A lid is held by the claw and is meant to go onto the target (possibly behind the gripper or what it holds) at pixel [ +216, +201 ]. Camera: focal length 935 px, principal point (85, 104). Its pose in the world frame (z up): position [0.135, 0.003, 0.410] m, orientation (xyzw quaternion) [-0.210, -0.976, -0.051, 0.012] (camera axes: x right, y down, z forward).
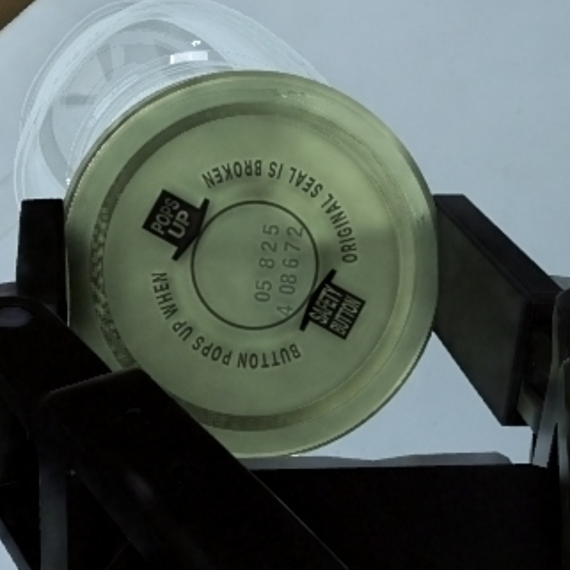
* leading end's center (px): (239, 256)
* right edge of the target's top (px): (351, 200)
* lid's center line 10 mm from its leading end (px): (252, 265)
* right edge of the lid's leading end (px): (421, 253)
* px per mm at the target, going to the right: 4.6
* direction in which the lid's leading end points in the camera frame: [-0.05, 0.00, 1.00]
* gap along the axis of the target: 0.0348 m
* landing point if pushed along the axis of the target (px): (205, 214)
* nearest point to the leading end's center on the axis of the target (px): (252, 240)

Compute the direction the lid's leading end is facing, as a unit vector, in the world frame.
[0.04, 0.08, -1.00]

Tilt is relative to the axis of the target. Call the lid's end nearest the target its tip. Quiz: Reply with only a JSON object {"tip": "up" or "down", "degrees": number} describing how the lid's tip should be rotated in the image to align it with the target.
{"tip": "up", "degrees": 5}

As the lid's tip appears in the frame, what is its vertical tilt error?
Tip tilted down

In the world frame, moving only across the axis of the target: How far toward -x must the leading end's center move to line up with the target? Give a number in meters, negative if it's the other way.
0.0031

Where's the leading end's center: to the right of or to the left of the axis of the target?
left

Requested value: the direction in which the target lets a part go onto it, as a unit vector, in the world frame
[0.00, 0.00, -1.00]

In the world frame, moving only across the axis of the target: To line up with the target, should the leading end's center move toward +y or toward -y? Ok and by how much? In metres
-y, 0.0016 m

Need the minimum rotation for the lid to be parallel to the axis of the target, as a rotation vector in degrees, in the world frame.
[-5, 3, 0]

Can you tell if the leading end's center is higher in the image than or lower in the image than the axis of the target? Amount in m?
lower, 0.0028 m

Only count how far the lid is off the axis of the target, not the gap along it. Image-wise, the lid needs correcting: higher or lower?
Higher
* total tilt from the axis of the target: 5 deg
